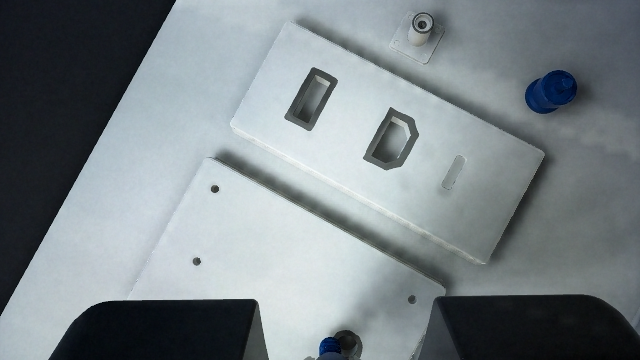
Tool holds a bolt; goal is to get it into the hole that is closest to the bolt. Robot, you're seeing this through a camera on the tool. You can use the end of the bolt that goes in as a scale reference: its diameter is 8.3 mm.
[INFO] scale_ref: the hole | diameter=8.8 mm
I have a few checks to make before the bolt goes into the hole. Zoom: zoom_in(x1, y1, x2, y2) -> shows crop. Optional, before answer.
zoom_in(300, 260, 400, 360)
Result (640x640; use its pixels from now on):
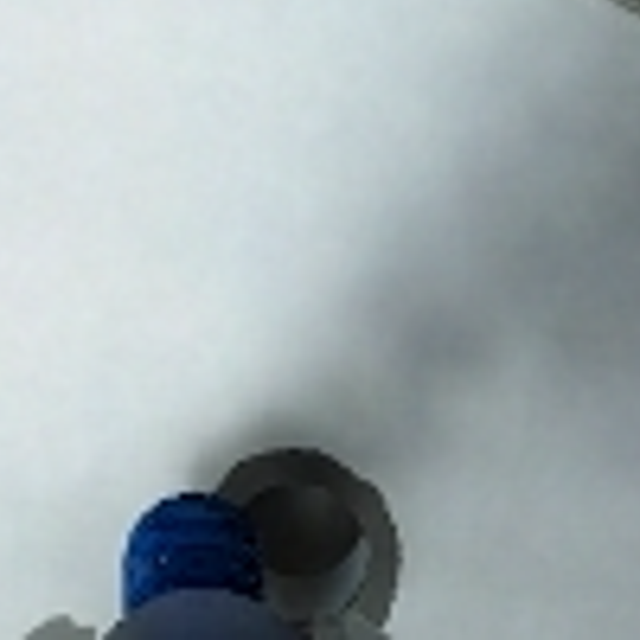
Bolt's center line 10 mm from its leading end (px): (197, 625)
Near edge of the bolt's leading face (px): (199, 488)
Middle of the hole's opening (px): (296, 556)
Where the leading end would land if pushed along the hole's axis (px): (196, 535)
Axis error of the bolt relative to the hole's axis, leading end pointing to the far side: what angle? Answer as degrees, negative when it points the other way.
-4
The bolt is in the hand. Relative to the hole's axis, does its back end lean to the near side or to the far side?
Far side
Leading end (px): (193, 556)
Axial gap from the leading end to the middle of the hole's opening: 4.2 mm
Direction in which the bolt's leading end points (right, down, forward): [0.00, -0.03, 1.00]
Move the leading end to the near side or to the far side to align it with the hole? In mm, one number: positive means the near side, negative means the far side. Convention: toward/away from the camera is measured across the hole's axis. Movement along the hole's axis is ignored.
-0.6
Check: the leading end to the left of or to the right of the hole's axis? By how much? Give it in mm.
Left, 6.2 mm
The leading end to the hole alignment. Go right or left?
Right
